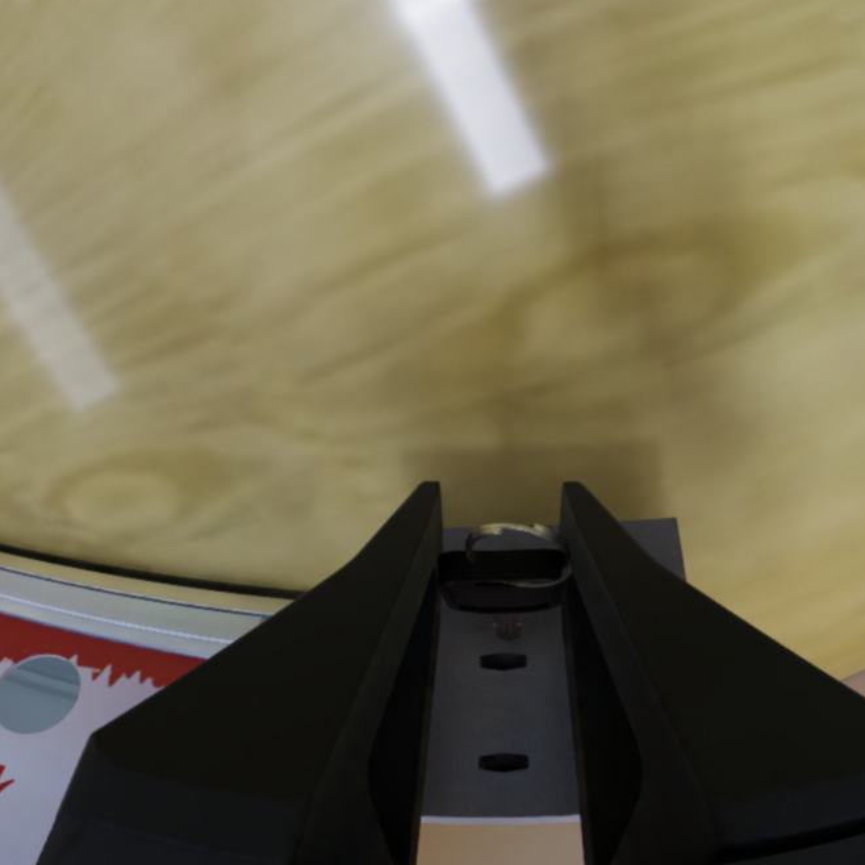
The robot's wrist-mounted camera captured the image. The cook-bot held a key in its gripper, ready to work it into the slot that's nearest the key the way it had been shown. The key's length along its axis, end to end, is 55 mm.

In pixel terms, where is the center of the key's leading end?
[508, 638]

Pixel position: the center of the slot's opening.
[503, 661]

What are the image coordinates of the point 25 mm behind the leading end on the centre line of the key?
[504, 601]

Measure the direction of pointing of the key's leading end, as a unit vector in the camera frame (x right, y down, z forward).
[0.06, 0.69, 0.72]

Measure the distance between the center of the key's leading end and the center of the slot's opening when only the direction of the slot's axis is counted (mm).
1.8 mm

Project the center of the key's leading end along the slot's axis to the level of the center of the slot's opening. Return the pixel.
[509, 640]

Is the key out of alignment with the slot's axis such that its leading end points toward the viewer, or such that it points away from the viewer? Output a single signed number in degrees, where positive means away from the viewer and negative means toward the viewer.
2

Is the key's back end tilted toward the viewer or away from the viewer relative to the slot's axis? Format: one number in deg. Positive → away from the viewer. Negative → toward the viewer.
-2

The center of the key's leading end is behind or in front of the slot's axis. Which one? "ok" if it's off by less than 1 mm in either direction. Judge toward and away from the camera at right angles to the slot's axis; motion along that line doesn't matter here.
Behind

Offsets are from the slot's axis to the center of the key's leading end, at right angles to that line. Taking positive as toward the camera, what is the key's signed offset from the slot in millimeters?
-4.6 mm

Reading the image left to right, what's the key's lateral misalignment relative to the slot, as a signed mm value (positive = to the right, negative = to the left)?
+1.8 mm

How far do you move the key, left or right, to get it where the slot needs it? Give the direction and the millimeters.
1.8 mm left
